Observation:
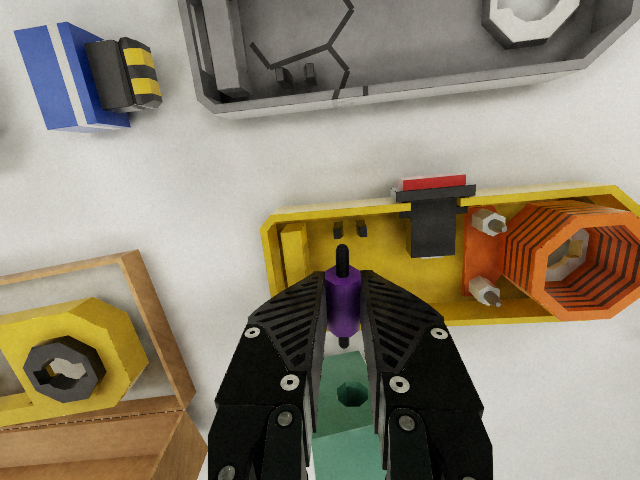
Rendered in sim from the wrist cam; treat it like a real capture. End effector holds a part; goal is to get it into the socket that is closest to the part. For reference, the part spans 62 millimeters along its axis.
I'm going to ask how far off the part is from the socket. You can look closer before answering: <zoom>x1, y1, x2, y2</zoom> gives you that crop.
<zoom>220, 230, 460, 470</zoom>
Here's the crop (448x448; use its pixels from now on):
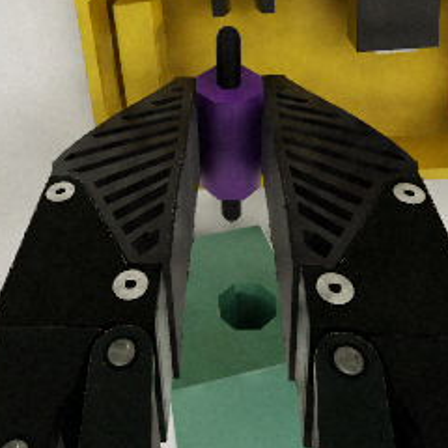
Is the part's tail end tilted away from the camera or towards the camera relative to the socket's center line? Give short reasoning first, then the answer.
If it were straight, the part would be seen about 53° from end-on
It's seen about 41° from end-on
Its tail end leans 53 - 41 = 12° towards the camera, so its leading end points away from the camera
Answer: towards
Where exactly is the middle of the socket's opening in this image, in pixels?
(246, 305)
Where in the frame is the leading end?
(231, 216)
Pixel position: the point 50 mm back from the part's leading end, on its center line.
(228, 72)
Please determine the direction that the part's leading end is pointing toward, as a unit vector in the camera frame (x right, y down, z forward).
[0.05, 0.88, 0.48]
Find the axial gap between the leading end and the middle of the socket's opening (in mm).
32.1 mm
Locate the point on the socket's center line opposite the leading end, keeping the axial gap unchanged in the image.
(239, 215)
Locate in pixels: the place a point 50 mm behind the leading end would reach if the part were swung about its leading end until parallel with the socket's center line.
(218, 53)
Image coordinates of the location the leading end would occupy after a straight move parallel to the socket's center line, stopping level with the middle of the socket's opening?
(239, 306)
